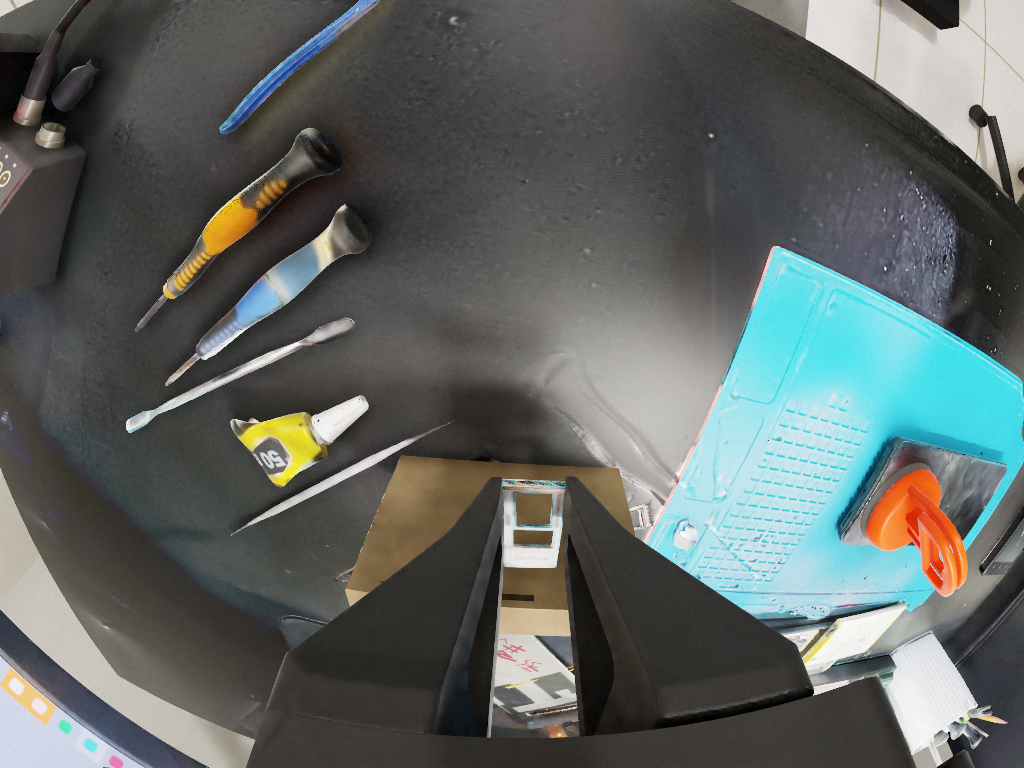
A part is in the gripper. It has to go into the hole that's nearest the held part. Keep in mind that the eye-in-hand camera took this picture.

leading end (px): (529, 566)
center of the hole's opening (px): (507, 596)
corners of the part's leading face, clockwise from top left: (503, 563), (555, 565), (555, 568), (503, 567)
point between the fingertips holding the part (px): (533, 495)
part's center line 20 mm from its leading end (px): (533, 526)
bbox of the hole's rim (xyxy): [479, 591, 534, 601]
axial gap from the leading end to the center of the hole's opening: 0.017 m
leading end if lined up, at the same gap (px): (509, 563)
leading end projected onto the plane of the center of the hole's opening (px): (526, 599)
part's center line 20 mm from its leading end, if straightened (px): (534, 518)
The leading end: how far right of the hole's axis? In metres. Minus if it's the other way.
0.006
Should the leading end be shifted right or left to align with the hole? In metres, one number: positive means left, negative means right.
0.006
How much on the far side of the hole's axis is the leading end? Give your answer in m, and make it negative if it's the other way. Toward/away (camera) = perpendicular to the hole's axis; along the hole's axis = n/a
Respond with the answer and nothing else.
-0.001
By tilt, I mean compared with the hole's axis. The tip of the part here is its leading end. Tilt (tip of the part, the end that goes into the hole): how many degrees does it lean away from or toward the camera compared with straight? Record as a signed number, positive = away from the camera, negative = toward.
9°
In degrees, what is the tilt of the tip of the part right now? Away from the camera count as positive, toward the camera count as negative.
+9°
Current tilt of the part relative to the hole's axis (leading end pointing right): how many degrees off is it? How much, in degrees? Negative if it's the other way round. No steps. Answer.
1
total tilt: 9°
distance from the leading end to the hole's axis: 0.006 m
